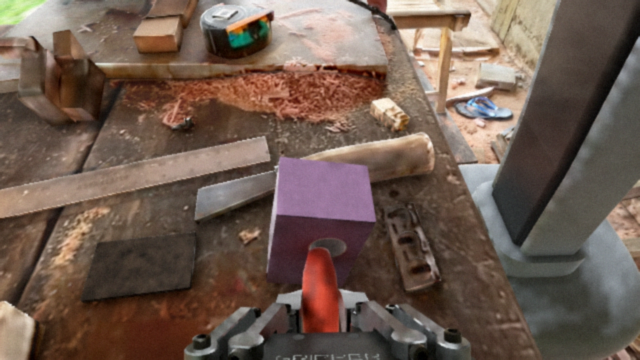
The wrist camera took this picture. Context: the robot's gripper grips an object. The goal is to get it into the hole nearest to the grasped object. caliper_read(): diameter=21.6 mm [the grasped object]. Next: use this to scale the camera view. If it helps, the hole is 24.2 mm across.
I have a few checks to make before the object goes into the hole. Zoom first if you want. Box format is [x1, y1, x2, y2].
[260, 200, 420, 360]
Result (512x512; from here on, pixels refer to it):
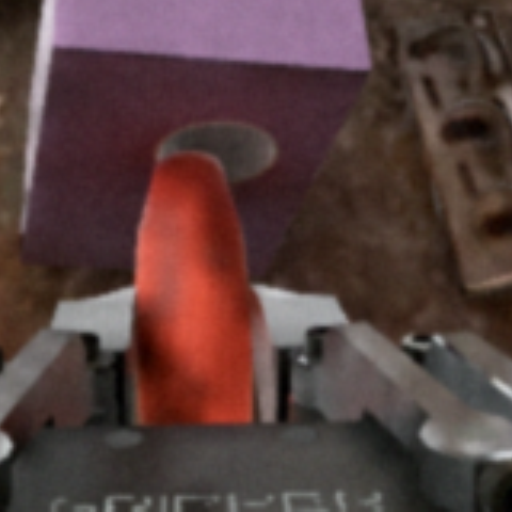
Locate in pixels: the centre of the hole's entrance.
(216, 154)
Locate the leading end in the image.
(188, 167)
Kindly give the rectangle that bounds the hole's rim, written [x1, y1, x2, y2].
[157, 123, 274, 183]
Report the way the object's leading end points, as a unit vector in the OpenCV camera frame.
[-0.03, -0.76, 0.65]
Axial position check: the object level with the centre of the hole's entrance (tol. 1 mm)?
no
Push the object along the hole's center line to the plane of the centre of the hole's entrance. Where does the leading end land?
(187, 155)
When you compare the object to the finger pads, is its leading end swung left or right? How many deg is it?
0°
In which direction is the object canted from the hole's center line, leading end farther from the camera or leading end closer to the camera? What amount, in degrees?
0°
